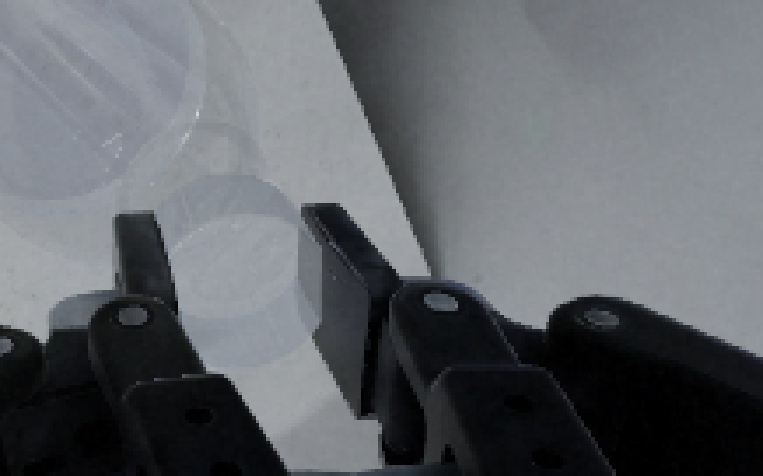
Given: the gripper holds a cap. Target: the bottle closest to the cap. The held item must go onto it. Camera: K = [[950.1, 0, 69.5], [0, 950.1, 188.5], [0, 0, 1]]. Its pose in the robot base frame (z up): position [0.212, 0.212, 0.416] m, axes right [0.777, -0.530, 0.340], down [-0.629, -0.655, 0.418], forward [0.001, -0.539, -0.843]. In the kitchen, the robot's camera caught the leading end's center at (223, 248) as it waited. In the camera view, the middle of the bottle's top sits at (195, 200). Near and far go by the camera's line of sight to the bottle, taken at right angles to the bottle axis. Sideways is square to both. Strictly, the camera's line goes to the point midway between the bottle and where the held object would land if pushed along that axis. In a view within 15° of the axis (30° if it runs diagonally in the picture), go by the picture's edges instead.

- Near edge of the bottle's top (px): (146, 151)
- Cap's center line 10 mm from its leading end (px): (233, 274)
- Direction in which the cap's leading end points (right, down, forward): [-0.02, -0.38, 0.93]
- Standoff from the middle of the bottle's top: 17.0 mm
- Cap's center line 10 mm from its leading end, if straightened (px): (251, 275)
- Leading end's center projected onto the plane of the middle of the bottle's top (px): (182, 208)
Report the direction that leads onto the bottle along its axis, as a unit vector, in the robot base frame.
[0.00, 0.00, -1.00]
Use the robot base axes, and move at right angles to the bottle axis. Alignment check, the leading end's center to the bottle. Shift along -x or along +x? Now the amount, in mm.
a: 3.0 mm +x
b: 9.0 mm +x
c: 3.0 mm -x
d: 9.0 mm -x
a
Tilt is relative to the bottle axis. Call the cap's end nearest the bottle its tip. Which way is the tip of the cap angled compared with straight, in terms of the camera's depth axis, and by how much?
Away from the camera, 16°
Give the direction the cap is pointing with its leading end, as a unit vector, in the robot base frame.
[0.22, -0.24, -0.95]
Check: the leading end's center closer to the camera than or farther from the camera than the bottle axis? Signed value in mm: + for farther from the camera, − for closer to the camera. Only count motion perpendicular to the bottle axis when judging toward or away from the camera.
-1.1
